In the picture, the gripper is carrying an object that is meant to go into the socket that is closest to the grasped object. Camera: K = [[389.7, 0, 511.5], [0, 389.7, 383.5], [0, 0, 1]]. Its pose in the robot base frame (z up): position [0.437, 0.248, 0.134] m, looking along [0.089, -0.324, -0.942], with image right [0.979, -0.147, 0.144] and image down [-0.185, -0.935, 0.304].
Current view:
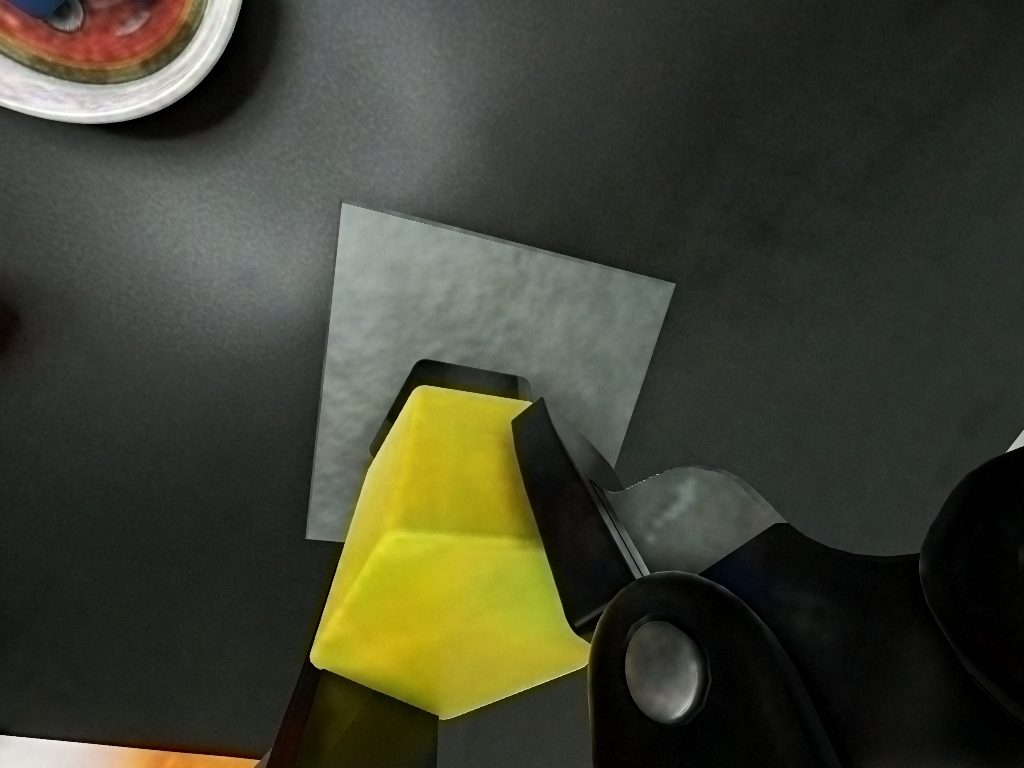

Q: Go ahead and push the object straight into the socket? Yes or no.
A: No. Tilt the object's tail end 8° toward the viewer, pivoting on its leading end. Then slide it straight in.
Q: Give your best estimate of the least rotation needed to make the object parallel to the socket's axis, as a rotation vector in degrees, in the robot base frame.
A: [-7, 2, 0]
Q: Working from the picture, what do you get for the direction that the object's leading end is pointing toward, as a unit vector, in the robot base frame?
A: [0.03, 0.13, -0.99]
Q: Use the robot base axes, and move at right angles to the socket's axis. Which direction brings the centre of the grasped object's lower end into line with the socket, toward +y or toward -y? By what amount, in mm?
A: 0 mm
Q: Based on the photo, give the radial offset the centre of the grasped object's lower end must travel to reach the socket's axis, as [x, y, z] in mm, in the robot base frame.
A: [-0.3, -0.3, 0.0]
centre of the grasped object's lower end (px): (463, 460)
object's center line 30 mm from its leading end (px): (467, 575)
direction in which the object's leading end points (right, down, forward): [-0.13, -0.43, 0.89]
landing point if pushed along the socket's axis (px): (461, 437)
